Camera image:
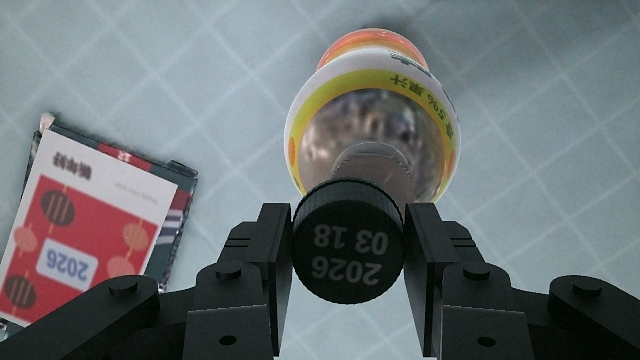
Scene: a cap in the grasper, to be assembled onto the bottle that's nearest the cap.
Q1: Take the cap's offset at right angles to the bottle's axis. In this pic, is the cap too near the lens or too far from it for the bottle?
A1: Too far
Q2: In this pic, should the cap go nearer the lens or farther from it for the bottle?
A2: Nearer
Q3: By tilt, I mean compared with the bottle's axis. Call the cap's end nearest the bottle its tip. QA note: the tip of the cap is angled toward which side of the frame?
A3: Left
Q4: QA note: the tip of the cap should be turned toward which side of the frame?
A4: Right
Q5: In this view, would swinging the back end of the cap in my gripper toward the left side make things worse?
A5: No
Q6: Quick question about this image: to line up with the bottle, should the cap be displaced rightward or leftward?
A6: It should be displaced rightward.
